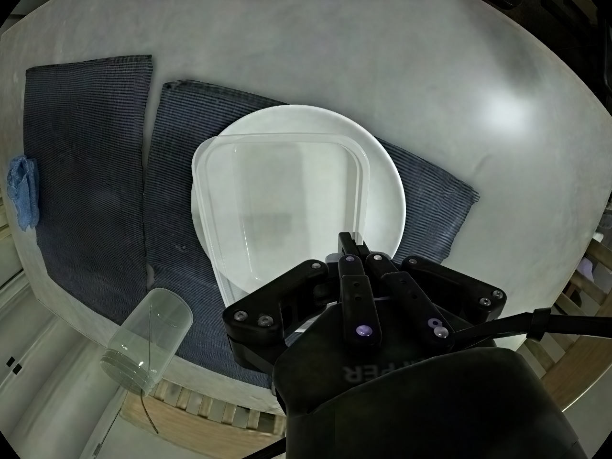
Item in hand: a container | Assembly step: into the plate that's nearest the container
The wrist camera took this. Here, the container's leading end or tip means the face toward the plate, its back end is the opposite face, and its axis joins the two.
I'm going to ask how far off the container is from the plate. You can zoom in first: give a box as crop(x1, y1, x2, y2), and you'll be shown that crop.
crop(70, 50, 440, 420)
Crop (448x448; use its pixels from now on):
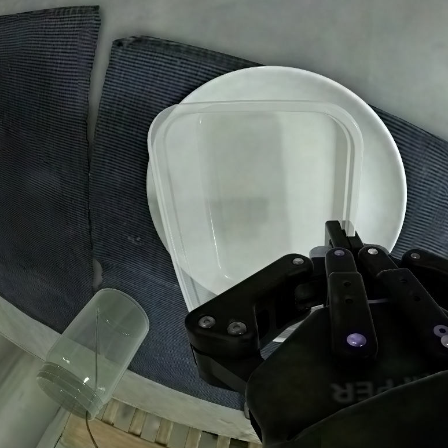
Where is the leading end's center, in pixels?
(269, 208)
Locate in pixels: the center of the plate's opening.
(270, 210)
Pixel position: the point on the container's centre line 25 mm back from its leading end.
(264, 228)
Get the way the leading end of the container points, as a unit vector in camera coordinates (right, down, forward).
[0.08, -0.50, 0.86]
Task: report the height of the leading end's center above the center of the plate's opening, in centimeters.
1.47
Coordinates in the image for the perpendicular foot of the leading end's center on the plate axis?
(267, 218)
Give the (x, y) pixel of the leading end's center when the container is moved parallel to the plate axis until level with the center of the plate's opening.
(272, 199)
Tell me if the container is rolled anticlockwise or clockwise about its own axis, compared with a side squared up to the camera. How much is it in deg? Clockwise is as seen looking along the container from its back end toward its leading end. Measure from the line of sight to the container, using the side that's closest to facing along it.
15 degrees anticlockwise
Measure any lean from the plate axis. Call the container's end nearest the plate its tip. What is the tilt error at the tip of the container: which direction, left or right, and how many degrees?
Left, 2°
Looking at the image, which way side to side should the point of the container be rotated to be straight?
Right
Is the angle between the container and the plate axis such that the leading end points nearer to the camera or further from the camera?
nearer
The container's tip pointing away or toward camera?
toward
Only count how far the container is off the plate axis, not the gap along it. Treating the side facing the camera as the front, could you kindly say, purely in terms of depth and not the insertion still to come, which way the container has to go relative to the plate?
Toward the back
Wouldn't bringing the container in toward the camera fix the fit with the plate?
No
